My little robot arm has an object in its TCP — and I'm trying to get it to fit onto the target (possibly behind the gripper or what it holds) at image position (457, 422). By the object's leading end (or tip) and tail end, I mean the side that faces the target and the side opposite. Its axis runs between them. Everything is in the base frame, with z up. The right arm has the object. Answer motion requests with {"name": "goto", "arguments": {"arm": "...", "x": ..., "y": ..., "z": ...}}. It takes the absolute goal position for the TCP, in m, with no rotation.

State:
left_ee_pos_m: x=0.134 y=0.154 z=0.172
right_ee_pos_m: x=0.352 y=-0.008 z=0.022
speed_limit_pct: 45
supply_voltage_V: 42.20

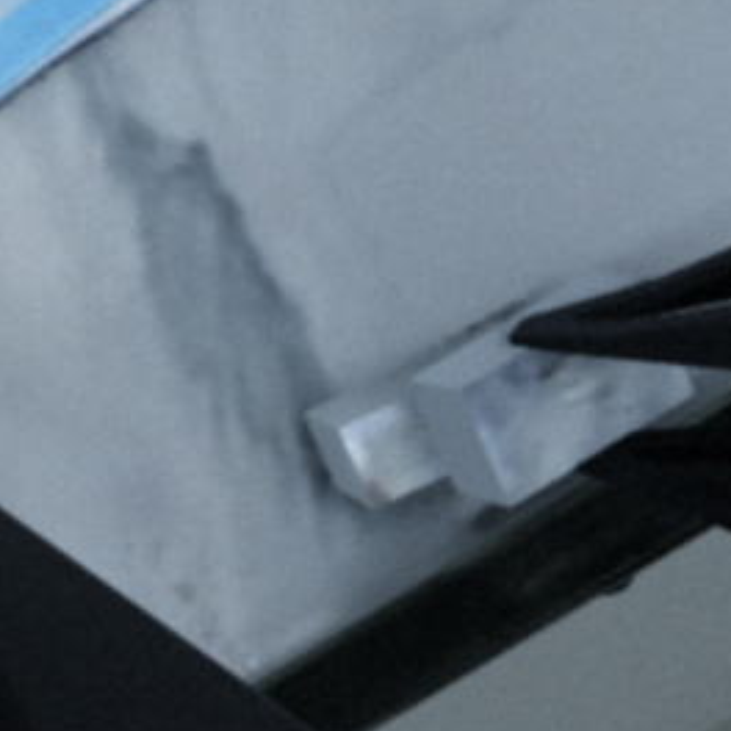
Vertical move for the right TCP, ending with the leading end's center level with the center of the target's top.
{"name": "goto", "arguments": {"arm": "right", "x": 0.352, "y": -0.008, "z": 0.014}}
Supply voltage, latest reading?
42.20 V
